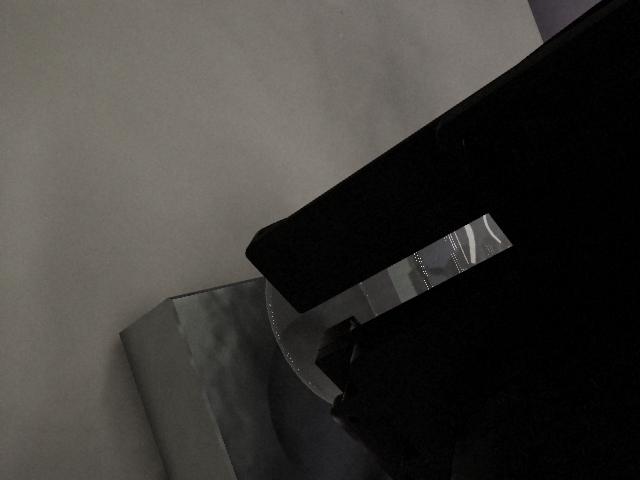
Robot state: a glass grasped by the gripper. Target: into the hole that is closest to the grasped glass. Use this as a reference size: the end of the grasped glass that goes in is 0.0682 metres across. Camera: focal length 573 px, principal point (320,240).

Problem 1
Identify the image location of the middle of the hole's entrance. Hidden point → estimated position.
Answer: (345,401)

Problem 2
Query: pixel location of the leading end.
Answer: (330,321)

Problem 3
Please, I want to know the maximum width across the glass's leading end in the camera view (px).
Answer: 180 px

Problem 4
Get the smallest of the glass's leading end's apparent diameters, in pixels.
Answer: 103 px

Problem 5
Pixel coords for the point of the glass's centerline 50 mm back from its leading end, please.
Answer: (437,266)

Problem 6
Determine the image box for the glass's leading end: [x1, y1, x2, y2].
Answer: [264, 242, 386, 409]

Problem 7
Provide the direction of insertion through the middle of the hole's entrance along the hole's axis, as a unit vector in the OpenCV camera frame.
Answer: [-0.65, 0.41, 0.64]

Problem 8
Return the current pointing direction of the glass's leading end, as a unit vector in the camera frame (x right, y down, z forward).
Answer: [-0.72, 0.45, 0.53]

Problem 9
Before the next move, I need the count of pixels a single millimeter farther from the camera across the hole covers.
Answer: 1.9

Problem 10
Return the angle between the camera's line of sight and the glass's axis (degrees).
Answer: 55°

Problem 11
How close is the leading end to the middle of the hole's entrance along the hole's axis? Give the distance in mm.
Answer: 5 mm

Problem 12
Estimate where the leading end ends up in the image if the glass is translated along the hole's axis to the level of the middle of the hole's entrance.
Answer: (322,325)

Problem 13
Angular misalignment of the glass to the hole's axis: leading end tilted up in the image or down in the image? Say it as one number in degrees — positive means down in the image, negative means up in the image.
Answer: 1

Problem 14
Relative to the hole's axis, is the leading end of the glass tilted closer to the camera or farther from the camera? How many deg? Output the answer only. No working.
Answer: Closer, 7°

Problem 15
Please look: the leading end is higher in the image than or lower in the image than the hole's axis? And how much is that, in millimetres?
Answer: Higher, 30 mm

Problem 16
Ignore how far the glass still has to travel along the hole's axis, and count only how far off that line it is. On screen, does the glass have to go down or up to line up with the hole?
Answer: Down

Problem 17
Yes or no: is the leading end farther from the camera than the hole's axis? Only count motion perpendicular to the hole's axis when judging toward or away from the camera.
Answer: Yes

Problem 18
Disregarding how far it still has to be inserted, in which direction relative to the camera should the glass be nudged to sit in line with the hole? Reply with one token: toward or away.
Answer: toward
